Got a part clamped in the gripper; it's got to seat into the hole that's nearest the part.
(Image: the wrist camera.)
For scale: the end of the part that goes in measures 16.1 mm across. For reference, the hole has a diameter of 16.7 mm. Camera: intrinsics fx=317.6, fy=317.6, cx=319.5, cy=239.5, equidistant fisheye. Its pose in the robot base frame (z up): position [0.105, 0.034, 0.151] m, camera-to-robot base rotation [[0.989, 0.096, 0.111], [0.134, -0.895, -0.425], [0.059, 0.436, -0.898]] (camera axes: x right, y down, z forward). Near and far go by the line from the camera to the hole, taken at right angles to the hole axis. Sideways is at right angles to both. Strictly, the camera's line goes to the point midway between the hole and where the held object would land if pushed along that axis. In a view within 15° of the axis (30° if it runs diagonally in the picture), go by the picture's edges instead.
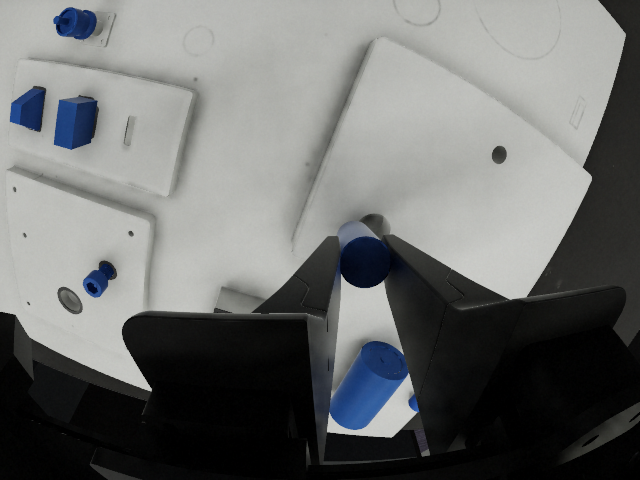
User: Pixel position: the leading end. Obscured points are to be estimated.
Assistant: (353, 238)
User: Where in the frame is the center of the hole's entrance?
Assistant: (372, 230)
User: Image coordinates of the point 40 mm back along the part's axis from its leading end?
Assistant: (363, 256)
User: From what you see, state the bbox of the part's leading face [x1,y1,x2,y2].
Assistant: [336, 220, 371, 255]
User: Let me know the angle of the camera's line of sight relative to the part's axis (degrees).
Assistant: 10°
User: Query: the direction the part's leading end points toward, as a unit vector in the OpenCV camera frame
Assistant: [0.02, -0.15, 0.99]
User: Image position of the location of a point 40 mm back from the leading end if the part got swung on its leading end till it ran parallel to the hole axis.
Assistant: (371, 288)
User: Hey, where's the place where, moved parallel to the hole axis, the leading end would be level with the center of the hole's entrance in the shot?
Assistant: (352, 235)
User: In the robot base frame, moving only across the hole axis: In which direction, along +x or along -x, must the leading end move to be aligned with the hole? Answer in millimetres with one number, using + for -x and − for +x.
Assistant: -9
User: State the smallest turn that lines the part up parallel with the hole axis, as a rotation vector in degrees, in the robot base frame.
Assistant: [16, 7, 0]
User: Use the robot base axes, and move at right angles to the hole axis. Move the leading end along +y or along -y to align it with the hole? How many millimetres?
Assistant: +y, 3 mm
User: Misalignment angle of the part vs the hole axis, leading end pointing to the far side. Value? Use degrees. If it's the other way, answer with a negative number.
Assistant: 18
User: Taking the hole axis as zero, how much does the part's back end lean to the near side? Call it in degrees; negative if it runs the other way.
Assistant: 18
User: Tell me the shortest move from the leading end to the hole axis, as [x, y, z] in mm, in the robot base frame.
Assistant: [9.0, 3.2, 0.0]
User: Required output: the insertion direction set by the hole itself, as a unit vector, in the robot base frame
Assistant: [0.00, 0.00, -1.00]
